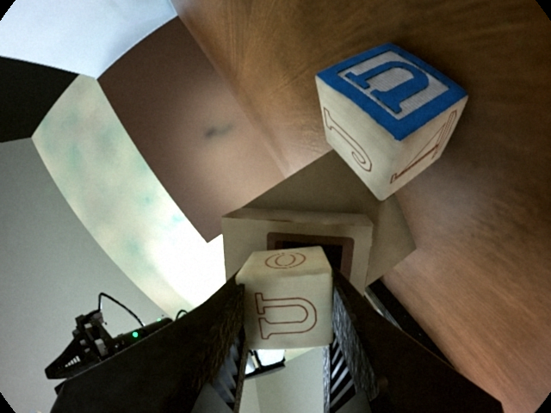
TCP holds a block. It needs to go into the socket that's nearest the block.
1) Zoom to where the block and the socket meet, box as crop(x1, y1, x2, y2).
crop(230, 170, 400, 340)
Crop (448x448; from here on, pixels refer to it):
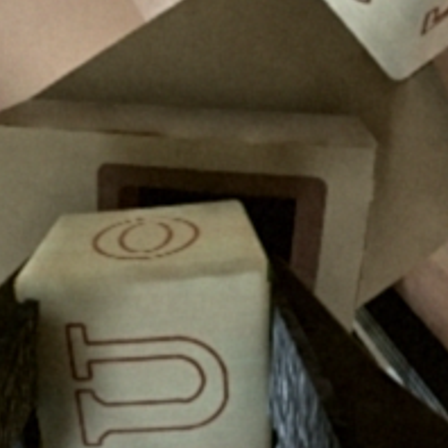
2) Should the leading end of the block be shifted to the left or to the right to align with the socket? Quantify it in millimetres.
6.8 mm right
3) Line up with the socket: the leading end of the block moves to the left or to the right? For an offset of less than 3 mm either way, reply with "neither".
right
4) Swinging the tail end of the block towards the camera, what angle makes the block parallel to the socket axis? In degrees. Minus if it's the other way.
-8
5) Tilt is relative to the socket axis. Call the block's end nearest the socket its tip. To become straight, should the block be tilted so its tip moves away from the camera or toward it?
It should be tilted so its tip moves toward the camera.
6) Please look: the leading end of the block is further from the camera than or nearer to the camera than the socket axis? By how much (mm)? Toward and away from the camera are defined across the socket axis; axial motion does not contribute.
2.0 mm further
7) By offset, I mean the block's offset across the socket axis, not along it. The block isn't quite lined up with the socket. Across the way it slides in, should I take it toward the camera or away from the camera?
toward
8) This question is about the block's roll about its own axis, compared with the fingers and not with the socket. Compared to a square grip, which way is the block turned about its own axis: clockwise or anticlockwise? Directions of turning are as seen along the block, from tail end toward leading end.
anticlockwise
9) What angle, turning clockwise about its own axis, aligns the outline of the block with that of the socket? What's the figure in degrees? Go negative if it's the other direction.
8
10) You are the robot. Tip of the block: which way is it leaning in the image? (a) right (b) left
b
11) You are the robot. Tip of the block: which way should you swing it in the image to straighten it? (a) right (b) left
a
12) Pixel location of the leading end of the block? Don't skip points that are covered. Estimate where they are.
(157, 293)
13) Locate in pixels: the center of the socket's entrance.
(204, 277)
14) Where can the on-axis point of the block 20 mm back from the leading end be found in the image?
(153, 347)
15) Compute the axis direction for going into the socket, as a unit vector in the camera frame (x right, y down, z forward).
[0.25, -0.16, 0.96]
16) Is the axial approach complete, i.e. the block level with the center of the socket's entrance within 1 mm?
no
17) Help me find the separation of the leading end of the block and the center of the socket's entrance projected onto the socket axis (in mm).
7.2
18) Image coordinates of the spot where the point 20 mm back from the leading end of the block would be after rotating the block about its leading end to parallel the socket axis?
(129, 358)
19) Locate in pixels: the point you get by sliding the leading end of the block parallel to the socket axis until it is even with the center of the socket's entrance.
(165, 274)
